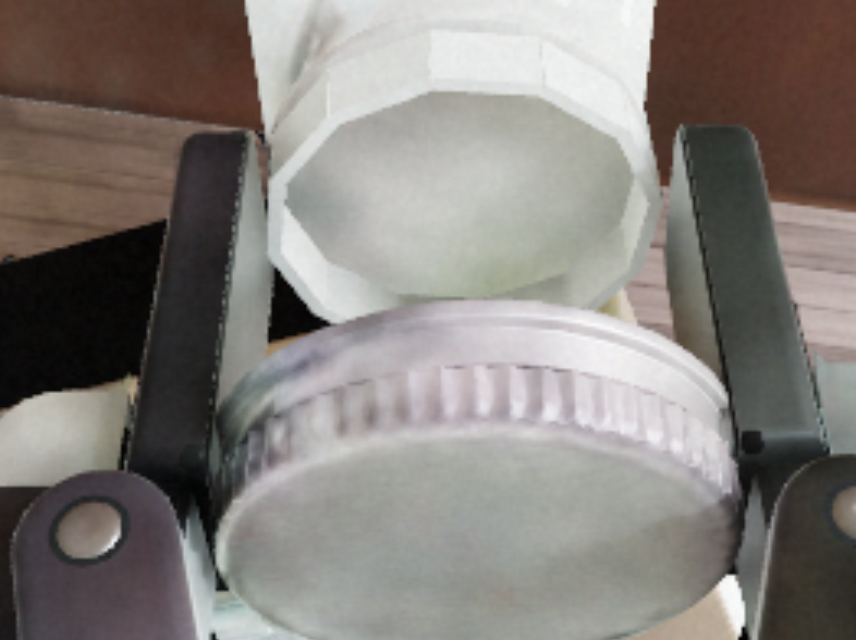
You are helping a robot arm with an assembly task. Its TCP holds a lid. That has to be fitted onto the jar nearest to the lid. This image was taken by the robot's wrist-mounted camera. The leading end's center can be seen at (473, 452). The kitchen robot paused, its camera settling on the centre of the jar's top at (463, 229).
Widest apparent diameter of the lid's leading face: 529 px
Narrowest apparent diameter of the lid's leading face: 275 px
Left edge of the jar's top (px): (266, 241)
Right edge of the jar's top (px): (661, 217)
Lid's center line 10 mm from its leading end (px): (478, 561)
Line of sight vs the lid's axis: 59 degrees
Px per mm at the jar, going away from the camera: 7.1
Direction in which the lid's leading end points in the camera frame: [-0.03, -0.78, 0.63]
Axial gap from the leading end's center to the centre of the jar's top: 25.9 mm
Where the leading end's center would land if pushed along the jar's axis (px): (460, 230)
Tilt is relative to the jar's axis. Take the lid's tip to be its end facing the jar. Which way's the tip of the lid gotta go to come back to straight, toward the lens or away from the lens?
Away
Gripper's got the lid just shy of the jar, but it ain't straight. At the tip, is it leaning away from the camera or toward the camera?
Toward
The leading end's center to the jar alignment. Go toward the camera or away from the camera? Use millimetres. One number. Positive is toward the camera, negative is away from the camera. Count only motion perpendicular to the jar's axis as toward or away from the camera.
0.2
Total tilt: 4 degrees
